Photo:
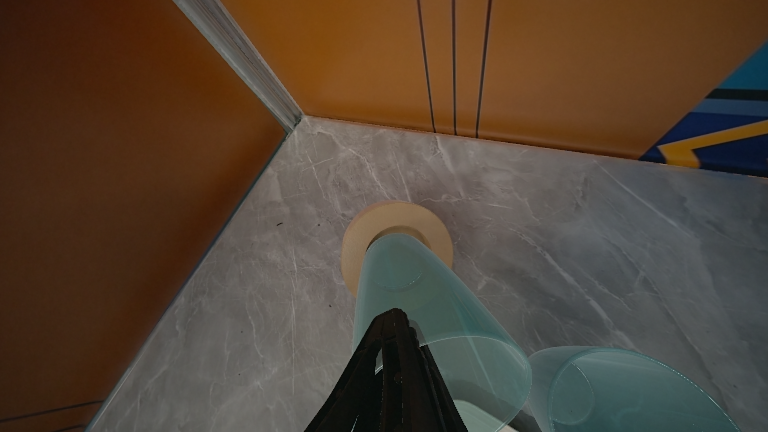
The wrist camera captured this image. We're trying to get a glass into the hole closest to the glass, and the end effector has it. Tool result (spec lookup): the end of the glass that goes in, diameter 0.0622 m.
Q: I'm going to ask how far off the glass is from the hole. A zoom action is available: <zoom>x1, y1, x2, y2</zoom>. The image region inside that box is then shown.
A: <zoom>320, 180, 520, 380</zoom>
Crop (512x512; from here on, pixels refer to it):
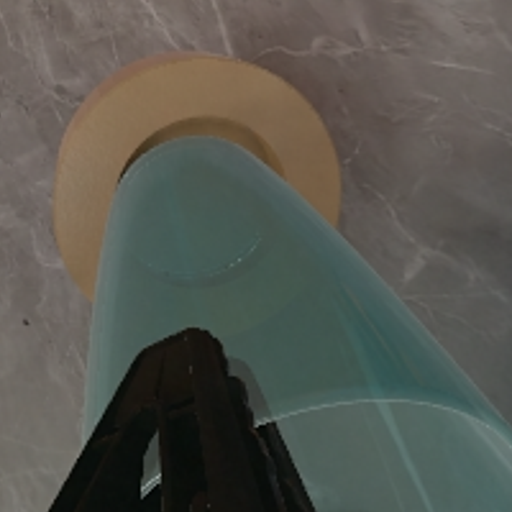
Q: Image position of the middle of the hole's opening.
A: (203,204)
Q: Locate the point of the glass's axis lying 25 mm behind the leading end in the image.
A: (207,251)
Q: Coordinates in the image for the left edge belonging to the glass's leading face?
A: (110,211)
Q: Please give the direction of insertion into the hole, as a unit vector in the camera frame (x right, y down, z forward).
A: [-0.15, -0.14, 0.98]
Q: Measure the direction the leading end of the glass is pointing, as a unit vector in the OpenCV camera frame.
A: [-0.14, -0.35, 0.93]
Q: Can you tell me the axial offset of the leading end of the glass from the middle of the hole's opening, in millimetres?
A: 8.1
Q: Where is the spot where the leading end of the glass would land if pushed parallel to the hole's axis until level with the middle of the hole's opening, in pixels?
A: (187,200)
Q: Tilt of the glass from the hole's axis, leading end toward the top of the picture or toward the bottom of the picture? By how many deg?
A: 12.4° up
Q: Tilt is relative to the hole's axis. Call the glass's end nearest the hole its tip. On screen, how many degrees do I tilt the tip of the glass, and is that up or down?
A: 12.4°, down
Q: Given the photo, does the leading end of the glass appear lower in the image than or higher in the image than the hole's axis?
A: higher
